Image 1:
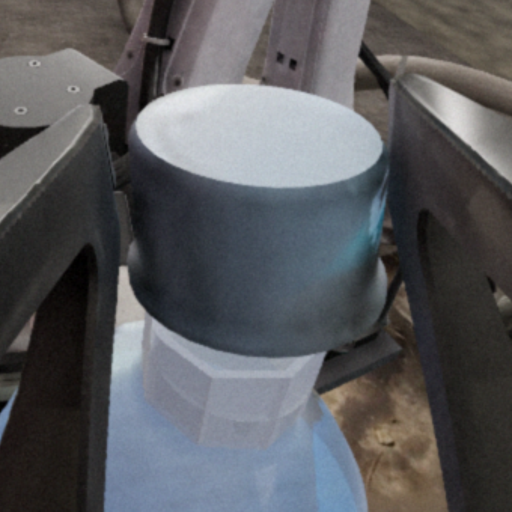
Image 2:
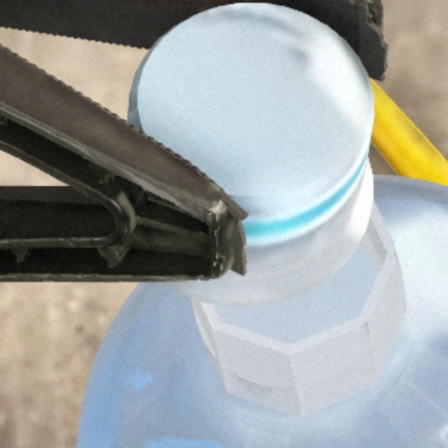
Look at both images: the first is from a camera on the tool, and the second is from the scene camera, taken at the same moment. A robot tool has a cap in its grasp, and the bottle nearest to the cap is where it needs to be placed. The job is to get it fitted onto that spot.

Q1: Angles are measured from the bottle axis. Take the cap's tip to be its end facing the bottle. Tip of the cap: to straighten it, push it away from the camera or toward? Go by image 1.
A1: Away

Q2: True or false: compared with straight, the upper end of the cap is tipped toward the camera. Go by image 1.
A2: False

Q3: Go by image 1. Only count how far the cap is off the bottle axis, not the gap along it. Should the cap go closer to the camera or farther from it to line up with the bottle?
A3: Farther

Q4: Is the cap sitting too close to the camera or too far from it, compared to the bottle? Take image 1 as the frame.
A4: Too close

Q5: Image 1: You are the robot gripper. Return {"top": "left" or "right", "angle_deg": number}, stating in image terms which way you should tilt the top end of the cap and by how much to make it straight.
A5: {"top": "right", "angle_deg": 8}

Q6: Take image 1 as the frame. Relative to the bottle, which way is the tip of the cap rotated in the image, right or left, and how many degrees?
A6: Right, 8 degrees

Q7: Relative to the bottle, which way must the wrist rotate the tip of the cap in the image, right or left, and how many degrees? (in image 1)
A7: Left, 8 degrees
